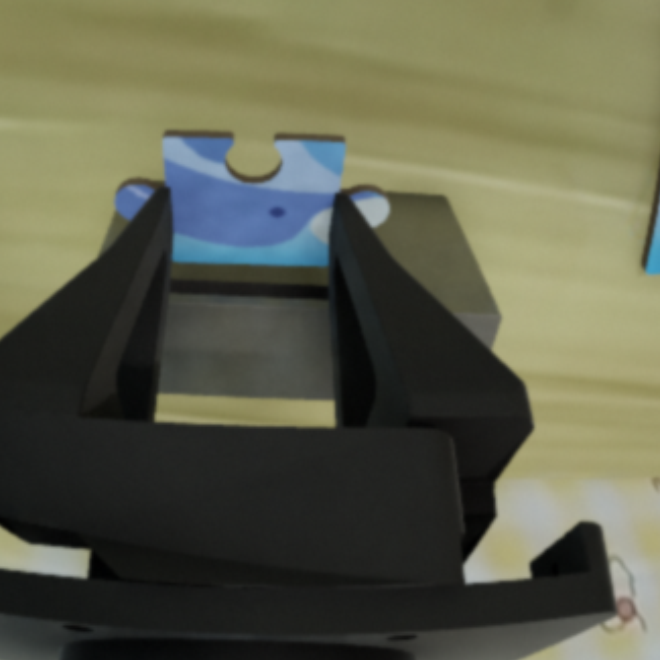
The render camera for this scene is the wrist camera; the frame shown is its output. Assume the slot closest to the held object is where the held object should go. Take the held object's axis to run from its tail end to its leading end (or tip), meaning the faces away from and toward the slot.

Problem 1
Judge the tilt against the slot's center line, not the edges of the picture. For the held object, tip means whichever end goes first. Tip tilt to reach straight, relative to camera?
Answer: 14° toward the camera.
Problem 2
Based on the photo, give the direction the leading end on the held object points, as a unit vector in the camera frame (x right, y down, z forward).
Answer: [-0.04, 0.67, 0.75]
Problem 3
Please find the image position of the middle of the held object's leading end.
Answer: (250, 260)
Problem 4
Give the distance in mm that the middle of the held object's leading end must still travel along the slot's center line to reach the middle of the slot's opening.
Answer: 7.8 mm
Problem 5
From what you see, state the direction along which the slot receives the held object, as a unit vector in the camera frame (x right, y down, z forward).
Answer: [-0.05, 0.82, 0.56]
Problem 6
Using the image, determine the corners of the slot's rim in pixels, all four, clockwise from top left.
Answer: (135, 277), (388, 288), (392, 302), (131, 291)
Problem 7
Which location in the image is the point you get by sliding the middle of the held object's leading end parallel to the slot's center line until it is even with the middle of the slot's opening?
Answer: (249, 285)
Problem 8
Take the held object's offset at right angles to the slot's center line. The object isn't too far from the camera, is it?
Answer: Yes, it is.
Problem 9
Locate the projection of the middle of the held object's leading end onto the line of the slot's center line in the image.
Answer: (264, 264)
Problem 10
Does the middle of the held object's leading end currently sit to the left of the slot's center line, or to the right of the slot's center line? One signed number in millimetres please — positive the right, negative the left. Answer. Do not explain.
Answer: -3.6
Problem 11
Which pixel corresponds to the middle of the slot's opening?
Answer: (262, 289)
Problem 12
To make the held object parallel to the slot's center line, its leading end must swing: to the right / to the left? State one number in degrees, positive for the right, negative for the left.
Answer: -1
